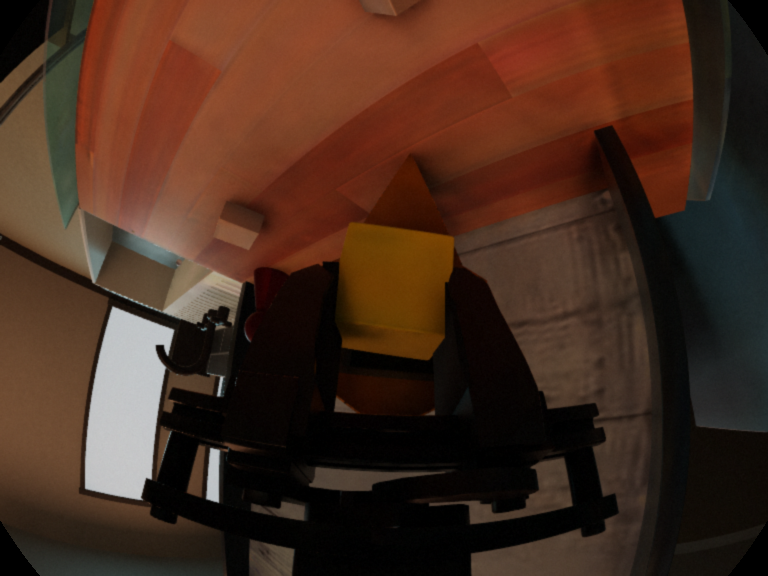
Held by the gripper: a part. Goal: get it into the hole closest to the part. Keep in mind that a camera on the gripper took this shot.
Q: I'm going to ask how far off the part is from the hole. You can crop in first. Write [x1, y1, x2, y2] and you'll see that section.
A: [310, 200, 510, 400]
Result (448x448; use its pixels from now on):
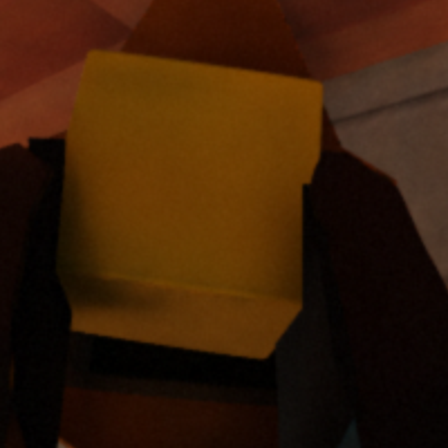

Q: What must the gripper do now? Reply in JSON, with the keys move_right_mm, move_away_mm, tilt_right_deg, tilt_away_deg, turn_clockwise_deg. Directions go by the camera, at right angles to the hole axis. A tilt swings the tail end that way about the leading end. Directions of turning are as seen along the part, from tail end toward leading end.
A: {"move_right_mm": 1.6, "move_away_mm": -2.3, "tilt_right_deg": -4, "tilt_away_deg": 0, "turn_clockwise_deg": -3}

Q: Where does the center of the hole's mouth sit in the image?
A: (192, 273)

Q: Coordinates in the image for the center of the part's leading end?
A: (180, 253)

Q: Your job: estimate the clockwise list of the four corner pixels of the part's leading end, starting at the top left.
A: (101, 154), (284, 181), (267, 360), (65, 330)

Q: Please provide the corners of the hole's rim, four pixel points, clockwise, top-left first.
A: (98, 168), (306, 182), (297, 390), (68, 370)

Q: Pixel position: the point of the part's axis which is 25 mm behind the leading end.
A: (188, 180)

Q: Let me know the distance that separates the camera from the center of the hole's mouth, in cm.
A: 10.7 cm

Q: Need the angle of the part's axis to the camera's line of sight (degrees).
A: 19.8°

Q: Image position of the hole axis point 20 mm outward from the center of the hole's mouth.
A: (190, 226)

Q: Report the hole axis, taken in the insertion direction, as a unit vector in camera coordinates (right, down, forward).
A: [0.05, 0.40, 0.91]

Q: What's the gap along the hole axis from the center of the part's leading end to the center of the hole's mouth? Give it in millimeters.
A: 3.6 mm

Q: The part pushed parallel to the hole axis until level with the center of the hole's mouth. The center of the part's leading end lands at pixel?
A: (181, 260)

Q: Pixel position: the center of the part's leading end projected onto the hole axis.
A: (192, 266)

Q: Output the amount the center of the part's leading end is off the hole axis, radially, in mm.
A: 2.8 mm
